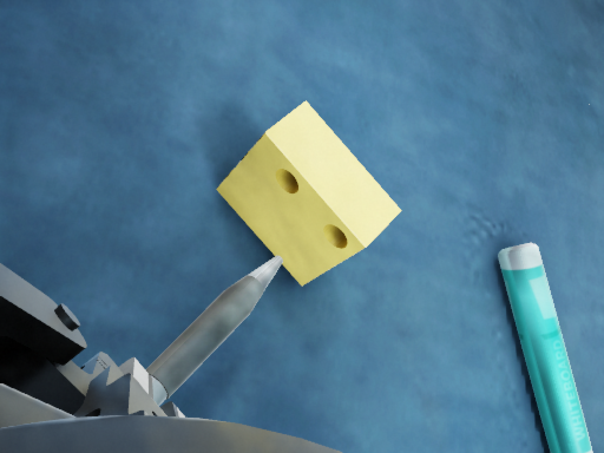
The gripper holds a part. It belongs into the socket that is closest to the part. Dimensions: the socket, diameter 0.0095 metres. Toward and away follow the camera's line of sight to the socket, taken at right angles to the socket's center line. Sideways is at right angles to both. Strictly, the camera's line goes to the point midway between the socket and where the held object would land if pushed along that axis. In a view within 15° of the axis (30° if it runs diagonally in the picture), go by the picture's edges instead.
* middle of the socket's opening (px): [335, 236]
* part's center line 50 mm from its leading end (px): [168, 372]
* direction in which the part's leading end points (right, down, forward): [0.55, -0.55, 0.63]
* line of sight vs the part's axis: 54 degrees
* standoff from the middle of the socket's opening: 22.2 mm
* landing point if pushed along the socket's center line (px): [323, 217]
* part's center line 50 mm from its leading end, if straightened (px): [158, 373]

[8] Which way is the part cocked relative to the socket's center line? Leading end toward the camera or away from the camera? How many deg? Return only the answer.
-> away, 6 degrees

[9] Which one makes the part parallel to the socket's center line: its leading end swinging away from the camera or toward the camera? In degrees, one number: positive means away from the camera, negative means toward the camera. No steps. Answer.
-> -6

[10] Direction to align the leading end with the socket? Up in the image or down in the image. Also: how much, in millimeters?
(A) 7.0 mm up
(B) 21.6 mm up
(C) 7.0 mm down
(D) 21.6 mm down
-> C

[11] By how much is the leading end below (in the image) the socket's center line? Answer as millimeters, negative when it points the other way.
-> -7.0
